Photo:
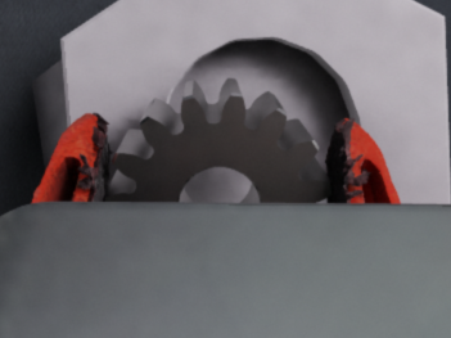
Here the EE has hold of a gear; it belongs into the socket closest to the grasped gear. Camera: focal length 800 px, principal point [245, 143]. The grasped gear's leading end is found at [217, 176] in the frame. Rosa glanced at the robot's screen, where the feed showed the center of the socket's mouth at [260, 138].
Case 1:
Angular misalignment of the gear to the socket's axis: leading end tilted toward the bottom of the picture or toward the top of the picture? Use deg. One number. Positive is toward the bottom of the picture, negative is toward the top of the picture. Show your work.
Leading end at [217, 176]
20 mm back along its center line: [218, 200]
If it were straight, that would be at [217, 190]
The difference has a component of 10.2 px toward the bottom of the picture
At about 5.23 px/mm, that's 10.2 / 5.23 = 2.0 mm
Its tail end leans asin(2.0 / 20) = 6° that way, so its leading end points toward the top of the picture
=> -6
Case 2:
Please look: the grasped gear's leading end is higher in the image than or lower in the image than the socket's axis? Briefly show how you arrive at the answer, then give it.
Leading end at [217, 176], socket at [260, 138]
Gap along the axis ≈ 7.1 mm
Pushed straight in, it lands at [217, 171]
Its miss has a component of 33.3 px toward the bottom of the picture
Scale that way ≈ 4.46 px/mm
Offset = 33.3 / 4.46 = 7.5 mm
=> Lower
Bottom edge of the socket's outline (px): [260, 238]
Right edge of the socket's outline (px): [361, 138]
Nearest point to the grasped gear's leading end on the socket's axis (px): [262, 141]
